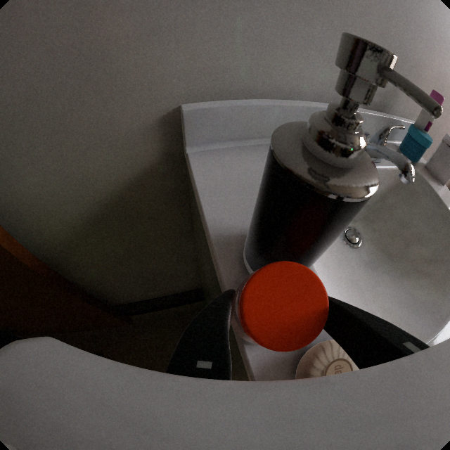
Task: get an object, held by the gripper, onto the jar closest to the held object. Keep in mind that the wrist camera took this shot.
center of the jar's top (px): (274, 300)
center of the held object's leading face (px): (280, 308)
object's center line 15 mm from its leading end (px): (286, 305)
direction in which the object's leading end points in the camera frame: [-0.01, 0.46, 0.89]
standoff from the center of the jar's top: 3.7 mm
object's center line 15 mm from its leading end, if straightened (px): (287, 302)
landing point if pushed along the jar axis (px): (278, 309)
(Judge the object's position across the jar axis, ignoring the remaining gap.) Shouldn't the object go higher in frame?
Yes
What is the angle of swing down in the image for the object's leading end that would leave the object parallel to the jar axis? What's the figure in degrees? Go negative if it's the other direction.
7
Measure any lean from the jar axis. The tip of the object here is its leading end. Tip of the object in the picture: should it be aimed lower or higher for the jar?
lower
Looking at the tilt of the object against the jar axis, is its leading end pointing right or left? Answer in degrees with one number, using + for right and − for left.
2
